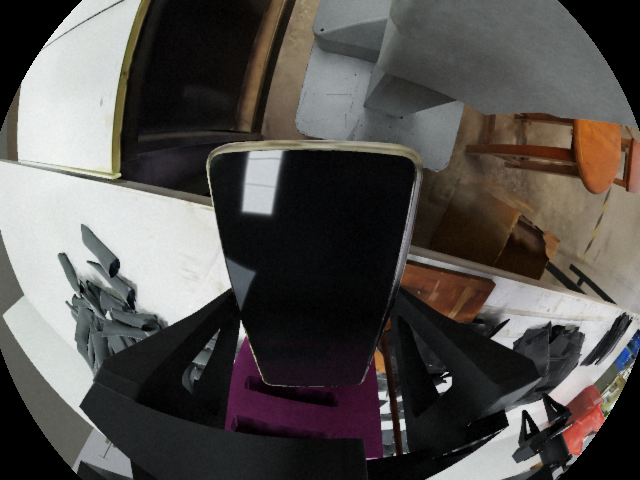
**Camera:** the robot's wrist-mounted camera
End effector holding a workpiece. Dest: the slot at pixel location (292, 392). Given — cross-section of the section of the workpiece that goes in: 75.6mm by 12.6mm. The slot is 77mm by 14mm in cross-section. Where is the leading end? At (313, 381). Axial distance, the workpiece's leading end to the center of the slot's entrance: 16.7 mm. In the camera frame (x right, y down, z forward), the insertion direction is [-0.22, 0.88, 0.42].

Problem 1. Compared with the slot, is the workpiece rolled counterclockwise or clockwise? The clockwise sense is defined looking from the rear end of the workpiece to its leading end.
Counterclockwise
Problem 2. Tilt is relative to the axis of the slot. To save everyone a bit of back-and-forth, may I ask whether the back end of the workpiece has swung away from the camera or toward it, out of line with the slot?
Toward
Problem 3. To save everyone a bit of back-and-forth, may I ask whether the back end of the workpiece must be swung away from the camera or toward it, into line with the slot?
Away
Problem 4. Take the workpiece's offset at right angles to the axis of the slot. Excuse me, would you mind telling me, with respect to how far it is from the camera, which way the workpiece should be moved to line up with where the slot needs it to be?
Nearer the camera
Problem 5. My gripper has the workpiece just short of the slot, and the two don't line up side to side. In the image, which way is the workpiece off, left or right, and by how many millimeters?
Right, 12.6 mm
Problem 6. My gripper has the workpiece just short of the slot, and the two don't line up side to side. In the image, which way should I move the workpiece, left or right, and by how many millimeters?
Left, 12.6 mm
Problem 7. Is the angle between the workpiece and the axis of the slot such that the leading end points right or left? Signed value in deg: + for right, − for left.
10
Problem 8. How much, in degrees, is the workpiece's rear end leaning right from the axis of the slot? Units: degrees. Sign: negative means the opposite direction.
-10
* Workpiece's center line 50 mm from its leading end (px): (314, 347)
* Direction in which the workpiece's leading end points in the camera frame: [-0.02, 0.86, 0.51]
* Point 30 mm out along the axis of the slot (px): (297, 375)
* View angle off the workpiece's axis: 25 deg
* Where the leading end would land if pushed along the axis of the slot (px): (309, 390)
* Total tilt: 12 deg
